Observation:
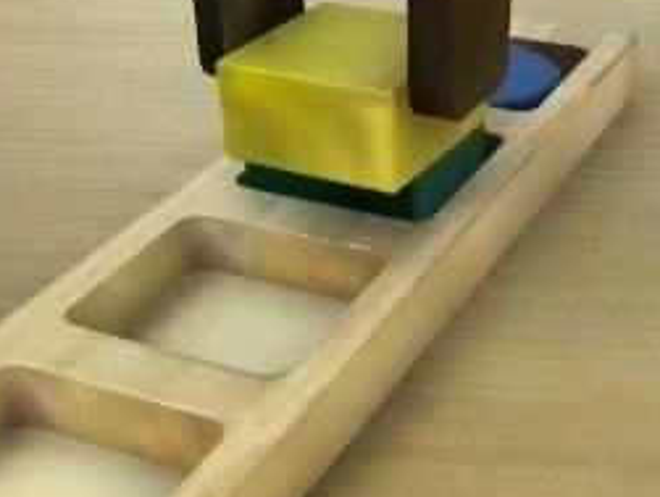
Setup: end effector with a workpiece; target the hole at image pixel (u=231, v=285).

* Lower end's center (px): (359, 139)
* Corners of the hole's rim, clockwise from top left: (51, 319), (191, 209), (398, 254), (279, 379)
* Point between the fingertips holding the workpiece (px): (354, 89)
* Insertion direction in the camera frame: [0.02, 0.86, 0.50]
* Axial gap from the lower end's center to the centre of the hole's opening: 16.1 mm
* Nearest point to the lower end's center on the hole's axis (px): (222, 194)
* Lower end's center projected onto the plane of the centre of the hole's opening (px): (362, 225)
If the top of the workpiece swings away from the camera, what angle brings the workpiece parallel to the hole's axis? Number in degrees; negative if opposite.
-0.8
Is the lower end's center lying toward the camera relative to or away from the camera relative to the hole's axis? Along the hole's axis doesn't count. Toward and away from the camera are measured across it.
Away
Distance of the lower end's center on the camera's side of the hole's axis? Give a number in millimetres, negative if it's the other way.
-17.3
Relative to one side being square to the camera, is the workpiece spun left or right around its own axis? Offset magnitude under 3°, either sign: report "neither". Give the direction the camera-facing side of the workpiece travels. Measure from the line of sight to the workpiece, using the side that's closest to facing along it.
Left
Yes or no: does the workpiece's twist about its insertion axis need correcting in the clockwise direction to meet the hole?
No
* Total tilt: 1.1°
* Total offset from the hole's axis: 28.0 mm
